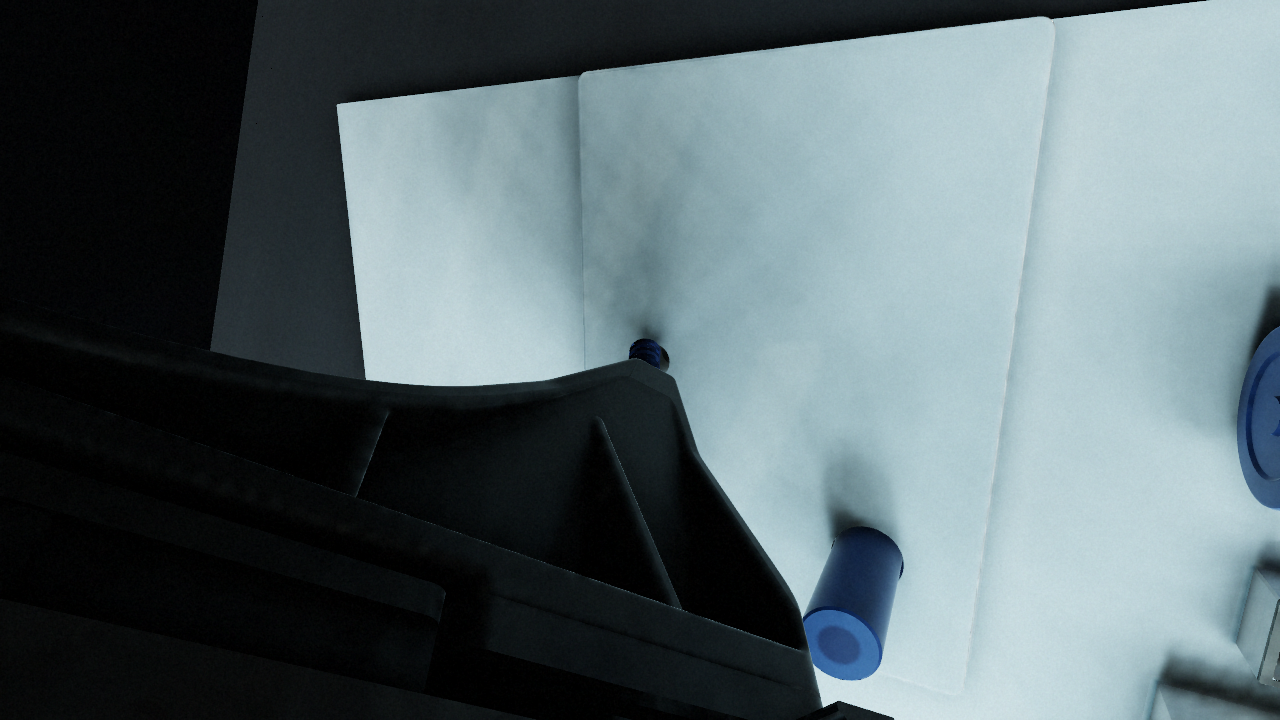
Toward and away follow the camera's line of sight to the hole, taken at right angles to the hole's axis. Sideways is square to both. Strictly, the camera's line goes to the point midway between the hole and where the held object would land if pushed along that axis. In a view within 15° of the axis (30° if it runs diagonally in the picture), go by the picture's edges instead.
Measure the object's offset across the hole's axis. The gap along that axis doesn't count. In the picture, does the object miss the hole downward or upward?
It misses upward in the picture.
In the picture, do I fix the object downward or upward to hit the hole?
Fix it downward in the picture.
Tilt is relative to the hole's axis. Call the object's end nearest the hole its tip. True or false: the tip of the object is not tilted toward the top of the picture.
False
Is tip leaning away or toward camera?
away
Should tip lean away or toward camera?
toward
